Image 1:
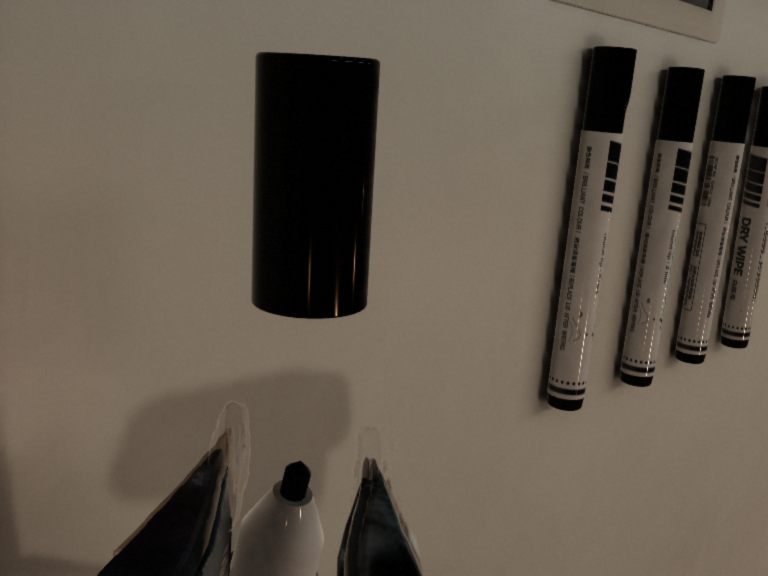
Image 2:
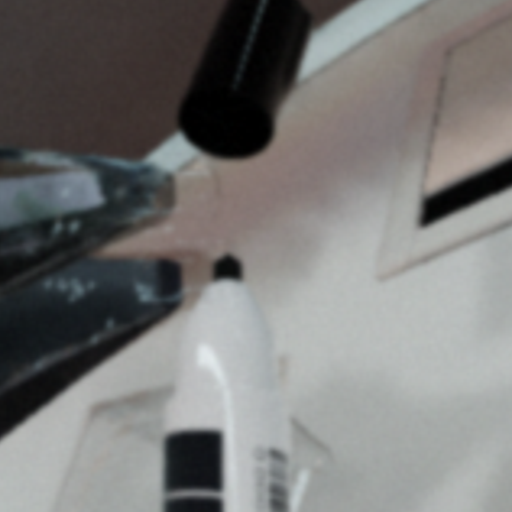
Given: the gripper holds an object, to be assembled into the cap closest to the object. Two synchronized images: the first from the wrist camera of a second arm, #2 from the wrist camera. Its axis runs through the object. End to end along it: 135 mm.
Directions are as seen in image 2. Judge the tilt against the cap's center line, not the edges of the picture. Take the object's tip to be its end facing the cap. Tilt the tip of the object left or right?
Right
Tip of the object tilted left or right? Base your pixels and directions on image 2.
Left
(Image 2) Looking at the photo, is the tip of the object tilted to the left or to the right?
To the left.
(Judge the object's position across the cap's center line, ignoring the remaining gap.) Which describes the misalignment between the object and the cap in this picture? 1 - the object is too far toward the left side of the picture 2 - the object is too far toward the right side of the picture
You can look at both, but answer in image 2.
2
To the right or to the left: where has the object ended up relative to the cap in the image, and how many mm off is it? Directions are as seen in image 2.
To the right, 6.0 mm
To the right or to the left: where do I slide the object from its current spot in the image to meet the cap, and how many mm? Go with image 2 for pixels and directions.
To the left, 6.0 mm
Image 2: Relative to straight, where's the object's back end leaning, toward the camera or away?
It's leaning away from the camera.
